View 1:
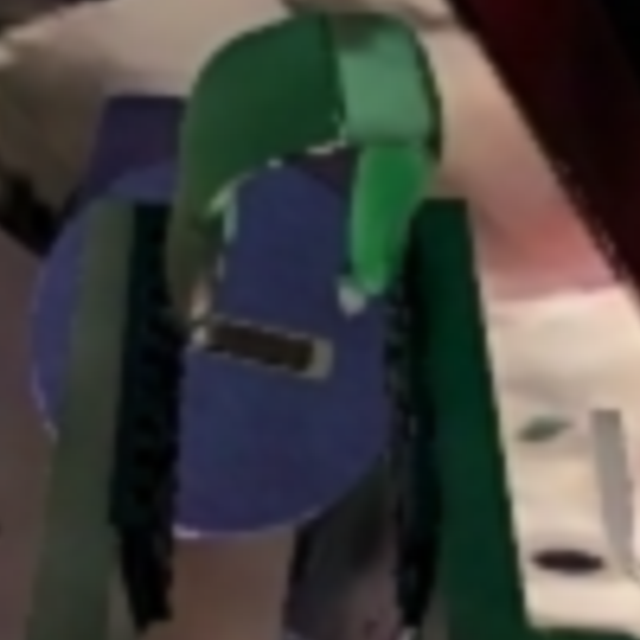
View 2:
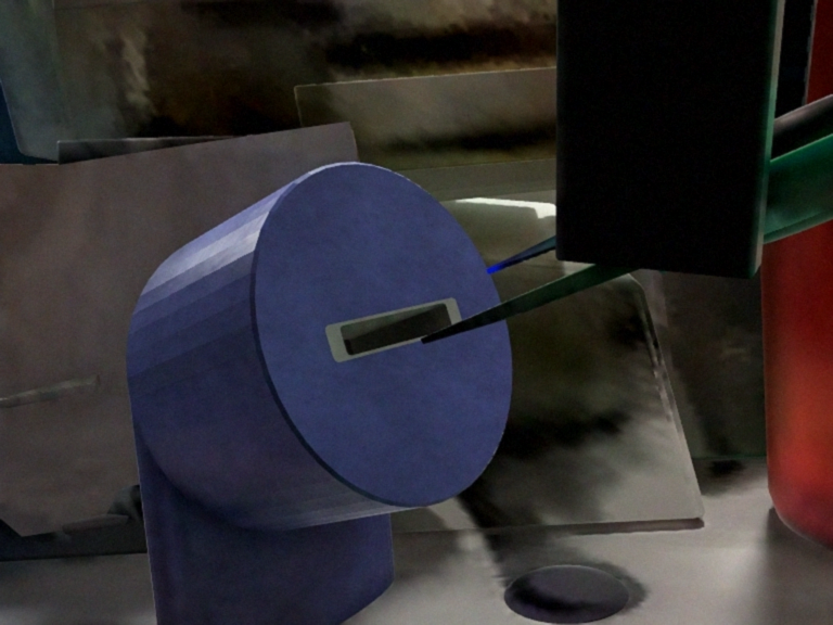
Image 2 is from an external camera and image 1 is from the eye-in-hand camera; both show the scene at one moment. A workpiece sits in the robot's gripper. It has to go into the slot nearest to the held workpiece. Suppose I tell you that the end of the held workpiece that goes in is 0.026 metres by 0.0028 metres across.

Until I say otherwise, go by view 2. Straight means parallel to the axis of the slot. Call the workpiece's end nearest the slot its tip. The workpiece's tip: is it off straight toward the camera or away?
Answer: Toward, by 6°.
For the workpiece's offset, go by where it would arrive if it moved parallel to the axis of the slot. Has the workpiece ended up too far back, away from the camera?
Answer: No
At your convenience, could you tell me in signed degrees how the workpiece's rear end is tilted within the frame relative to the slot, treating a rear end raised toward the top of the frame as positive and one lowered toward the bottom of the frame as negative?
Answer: +2°
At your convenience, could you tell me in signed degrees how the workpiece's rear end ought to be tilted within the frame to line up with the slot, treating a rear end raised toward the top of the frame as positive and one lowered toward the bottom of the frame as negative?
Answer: -2°
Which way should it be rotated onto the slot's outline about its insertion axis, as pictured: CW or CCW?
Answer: CW
